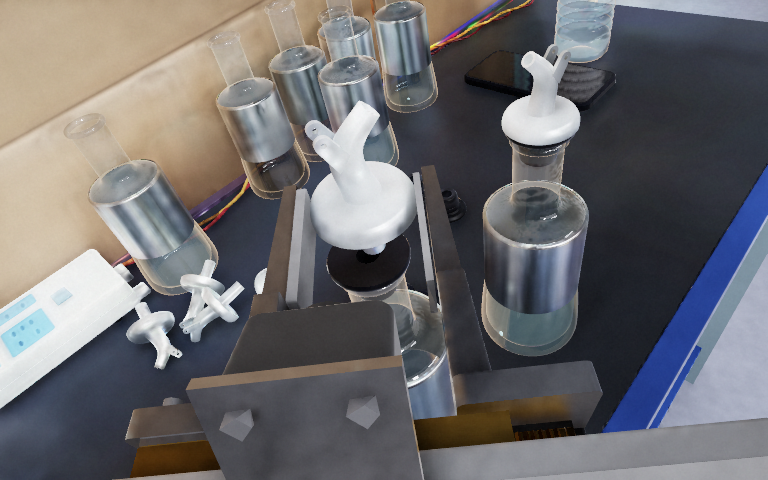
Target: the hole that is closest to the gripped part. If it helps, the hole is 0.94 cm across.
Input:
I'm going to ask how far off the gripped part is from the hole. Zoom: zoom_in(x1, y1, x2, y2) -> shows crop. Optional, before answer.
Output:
zoom_in(300, 150, 490, 340)
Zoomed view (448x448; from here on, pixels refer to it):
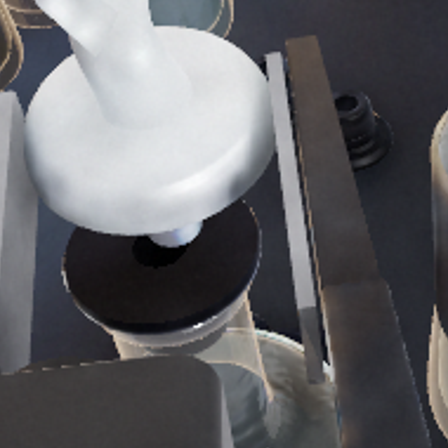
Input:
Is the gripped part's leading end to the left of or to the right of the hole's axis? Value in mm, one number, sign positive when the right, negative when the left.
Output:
3.0
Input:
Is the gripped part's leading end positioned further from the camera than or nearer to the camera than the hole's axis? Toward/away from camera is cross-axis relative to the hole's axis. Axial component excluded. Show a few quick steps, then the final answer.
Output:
Leading end at (174,226), hole at (160,246)
Gap along the axis ≈ 13.1 mm
Pushed straight in, it lands at (190,283)
Its miss has a component of 44.3 px nearer to the camera
Scale that way ≈ 4.51 px/mm
Offset = 44.3 / 4.51 = 9.8 mm
So: Nearer
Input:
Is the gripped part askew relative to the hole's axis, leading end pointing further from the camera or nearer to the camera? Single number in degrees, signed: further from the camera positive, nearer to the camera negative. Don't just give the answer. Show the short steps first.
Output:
If it were straight, the gripped part would be seen about 45° from end-on
It's seen about 42° from end-on
Its upper end leans 45 - 42 = 3° nearer to the camera, so its leading end points further from the camera
So: 3
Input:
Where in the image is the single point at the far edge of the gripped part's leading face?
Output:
(168,206)
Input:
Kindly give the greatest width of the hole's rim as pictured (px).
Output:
57 px
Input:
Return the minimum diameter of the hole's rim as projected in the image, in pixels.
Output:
40 px
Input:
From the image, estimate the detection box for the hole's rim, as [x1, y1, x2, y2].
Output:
[132, 225, 188, 267]
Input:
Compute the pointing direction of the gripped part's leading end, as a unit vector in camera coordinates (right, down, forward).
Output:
[0.15, 0.65, 0.74]
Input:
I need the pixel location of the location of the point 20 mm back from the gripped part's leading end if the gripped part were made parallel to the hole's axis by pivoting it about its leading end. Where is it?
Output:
(147,127)
